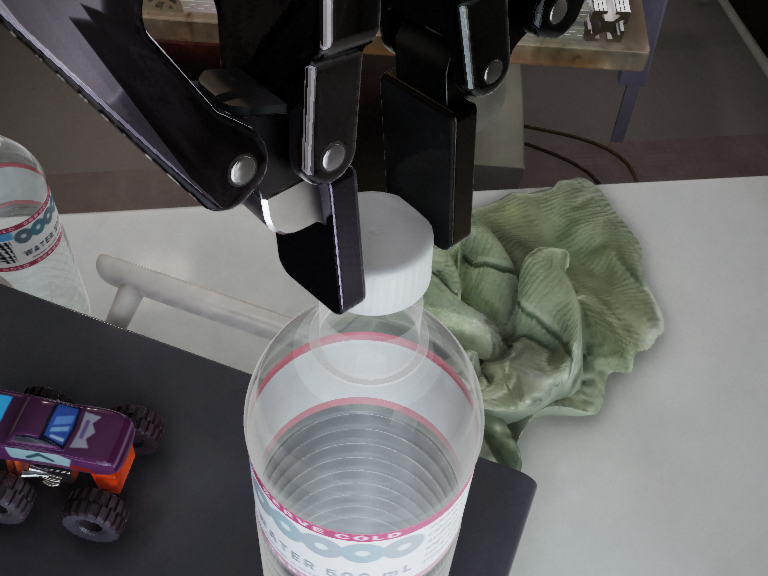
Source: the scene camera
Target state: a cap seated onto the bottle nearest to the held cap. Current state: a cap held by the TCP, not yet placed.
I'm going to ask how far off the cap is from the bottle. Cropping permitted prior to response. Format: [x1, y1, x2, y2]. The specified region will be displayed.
[220, 100, 510, 390]
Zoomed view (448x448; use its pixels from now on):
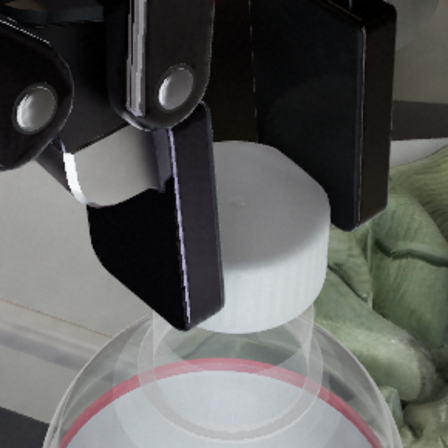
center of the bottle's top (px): (230, 360)
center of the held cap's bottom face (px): (234, 262)
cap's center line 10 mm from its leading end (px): (236, 215)
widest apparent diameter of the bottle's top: 186 px
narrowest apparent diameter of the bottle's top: 147 px
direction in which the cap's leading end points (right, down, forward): [-0.04, 0.66, 0.75]
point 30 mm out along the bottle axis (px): (237, 228)
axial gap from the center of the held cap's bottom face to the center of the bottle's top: 15 mm
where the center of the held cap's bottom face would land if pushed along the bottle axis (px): (231, 325)
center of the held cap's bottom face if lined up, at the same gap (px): (233, 298)
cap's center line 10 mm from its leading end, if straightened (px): (236, 216)

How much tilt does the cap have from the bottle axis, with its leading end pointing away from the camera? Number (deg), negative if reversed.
-1

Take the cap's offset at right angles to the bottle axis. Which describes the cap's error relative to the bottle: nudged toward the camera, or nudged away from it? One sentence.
It's nudged away from the camera.
